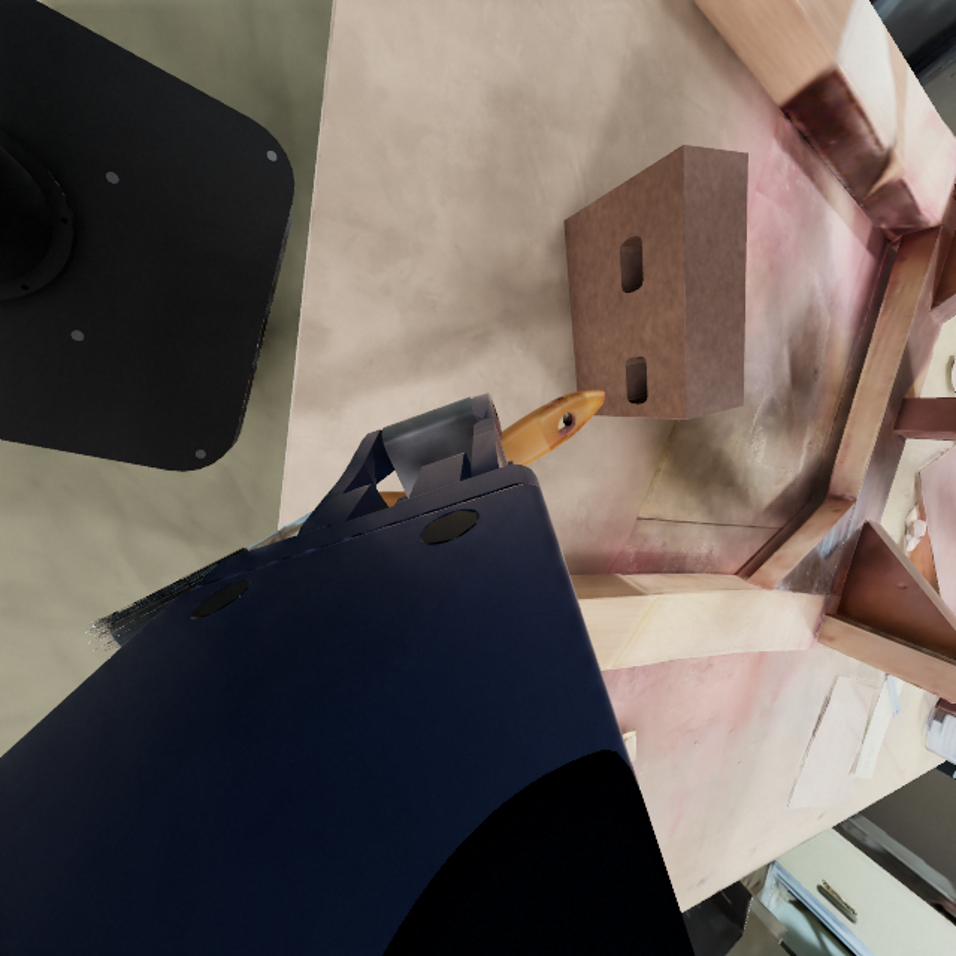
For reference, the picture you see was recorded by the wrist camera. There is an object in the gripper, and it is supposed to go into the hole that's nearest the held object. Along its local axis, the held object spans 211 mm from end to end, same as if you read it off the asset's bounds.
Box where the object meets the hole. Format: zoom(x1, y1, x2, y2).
zoom(460, 260, 690, 490)
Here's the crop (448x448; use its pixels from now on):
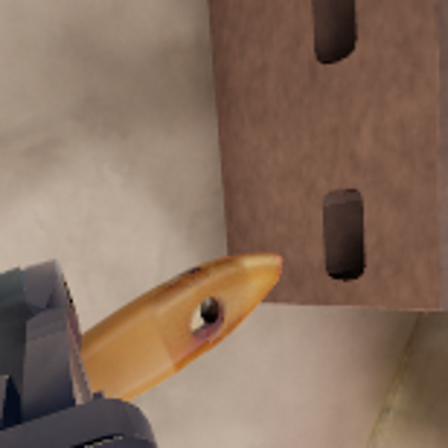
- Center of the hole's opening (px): [343, 235]
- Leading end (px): [278, 259]
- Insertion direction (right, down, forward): [0.89, -0.23, 0.39]
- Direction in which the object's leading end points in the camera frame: [0.76, -0.48, 0.44]
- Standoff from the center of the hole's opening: 25.9 mm
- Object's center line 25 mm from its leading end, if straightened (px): [200, 274]
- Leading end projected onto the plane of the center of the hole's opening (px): [351, 245]
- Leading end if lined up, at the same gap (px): [270, 248]

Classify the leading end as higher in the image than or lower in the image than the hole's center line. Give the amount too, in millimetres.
3.1 mm lower

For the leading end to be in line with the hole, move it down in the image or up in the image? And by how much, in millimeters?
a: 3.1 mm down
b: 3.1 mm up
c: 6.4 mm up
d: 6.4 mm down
b

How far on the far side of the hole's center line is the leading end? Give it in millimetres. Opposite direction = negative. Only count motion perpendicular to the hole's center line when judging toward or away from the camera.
-2.5

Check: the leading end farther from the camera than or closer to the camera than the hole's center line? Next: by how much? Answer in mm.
2.5 mm closer

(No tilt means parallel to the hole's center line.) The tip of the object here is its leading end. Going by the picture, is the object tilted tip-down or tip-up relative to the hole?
tip-up

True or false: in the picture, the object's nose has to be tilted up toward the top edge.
False

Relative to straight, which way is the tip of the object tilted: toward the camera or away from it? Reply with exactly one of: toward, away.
away

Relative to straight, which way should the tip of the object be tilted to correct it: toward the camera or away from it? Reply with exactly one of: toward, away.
toward
